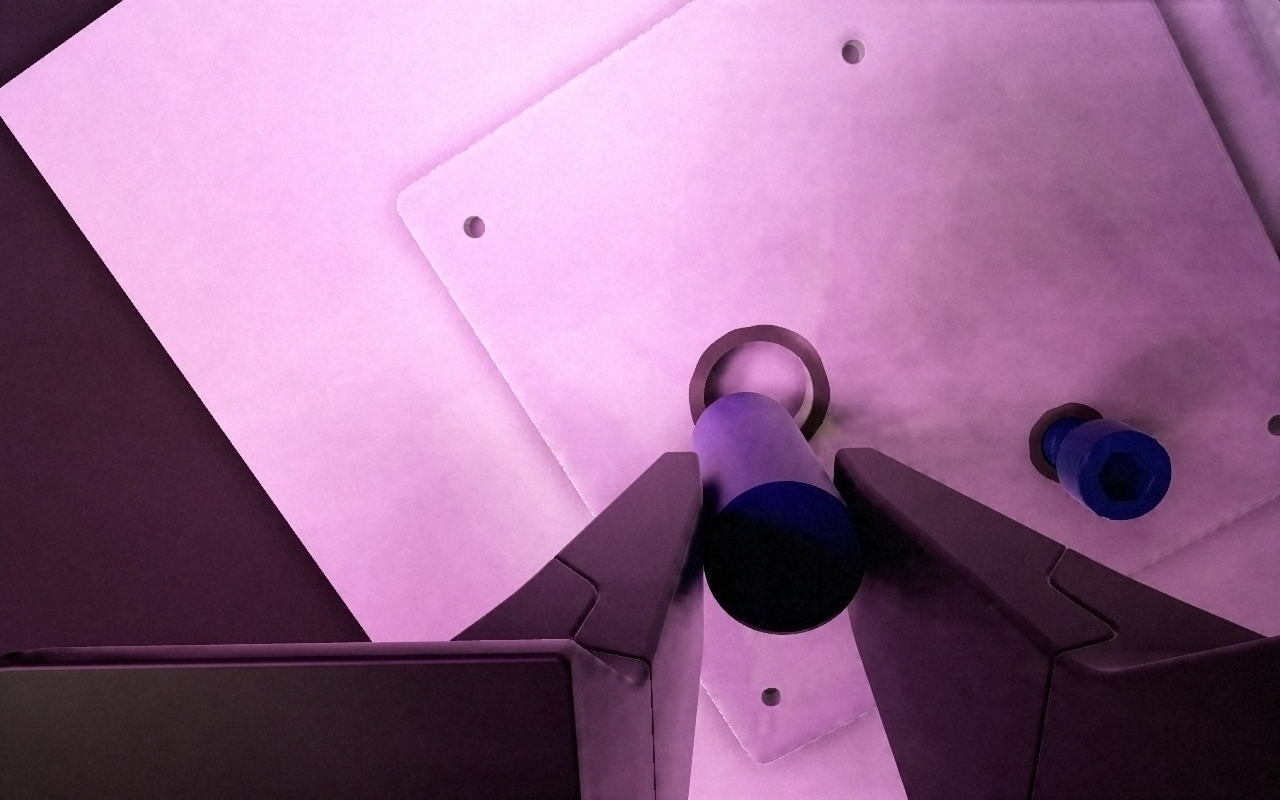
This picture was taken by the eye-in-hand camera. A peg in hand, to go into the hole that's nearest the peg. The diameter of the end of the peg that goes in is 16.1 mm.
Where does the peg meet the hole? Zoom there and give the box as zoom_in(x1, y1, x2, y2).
zoom_in(530, 310, 860, 640)
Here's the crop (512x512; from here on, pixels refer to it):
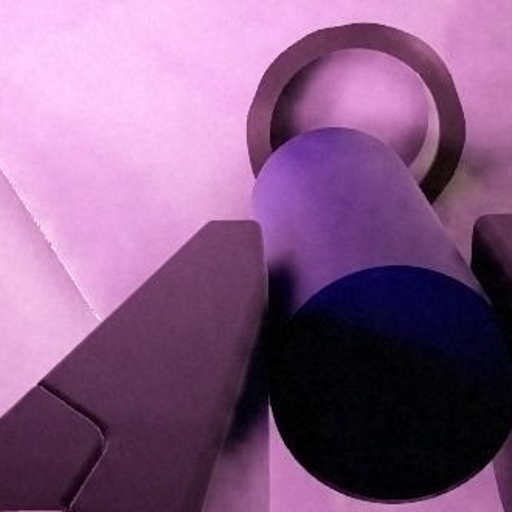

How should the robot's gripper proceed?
Shift the peg 2.6 mm right and 6.0 mm up in the image. Then push it straight in.

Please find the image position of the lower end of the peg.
(333, 207)

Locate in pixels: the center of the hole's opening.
(355, 132)

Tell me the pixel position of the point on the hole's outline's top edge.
(357, 47)

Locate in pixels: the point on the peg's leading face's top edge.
(335, 125)

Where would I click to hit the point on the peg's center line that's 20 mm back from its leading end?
(353, 264)

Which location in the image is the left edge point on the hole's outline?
(269, 132)

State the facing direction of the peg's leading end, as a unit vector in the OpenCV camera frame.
[0.02, -0.19, 0.98]

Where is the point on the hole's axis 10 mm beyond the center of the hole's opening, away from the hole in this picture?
(365, 153)

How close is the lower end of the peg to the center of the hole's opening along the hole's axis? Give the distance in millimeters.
Can't tell exactly from nearly end-on: about 4 to 20 mm. A side view would help.

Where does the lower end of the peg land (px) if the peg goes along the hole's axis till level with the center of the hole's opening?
(327, 190)

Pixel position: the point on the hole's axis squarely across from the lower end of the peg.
(362, 147)

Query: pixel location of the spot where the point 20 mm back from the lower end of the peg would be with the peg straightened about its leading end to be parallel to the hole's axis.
(352, 266)
